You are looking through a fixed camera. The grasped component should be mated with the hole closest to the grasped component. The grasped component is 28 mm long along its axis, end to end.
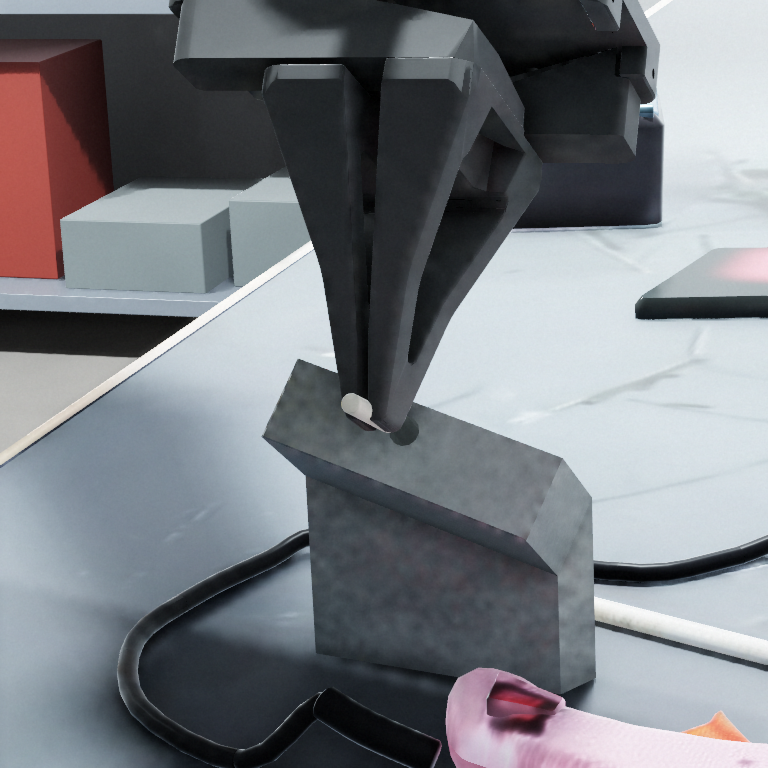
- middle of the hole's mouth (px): (404, 431)
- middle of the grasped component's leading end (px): (389, 423)
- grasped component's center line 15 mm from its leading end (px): (368, 412)
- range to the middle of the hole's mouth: 55.4 cm
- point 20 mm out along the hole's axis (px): (380, 405)
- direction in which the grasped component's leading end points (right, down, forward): [0.30, 0.17, 0.94]
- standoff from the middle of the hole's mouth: 11.3 mm
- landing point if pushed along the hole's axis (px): (402, 437)
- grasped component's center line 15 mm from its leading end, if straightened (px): (371, 404)
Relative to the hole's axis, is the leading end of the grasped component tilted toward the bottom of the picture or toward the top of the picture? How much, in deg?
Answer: 7 deg up
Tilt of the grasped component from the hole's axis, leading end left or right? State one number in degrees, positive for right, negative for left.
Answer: +2
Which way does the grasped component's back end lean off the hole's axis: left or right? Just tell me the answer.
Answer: left
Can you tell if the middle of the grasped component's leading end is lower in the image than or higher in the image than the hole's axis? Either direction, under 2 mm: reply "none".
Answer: none
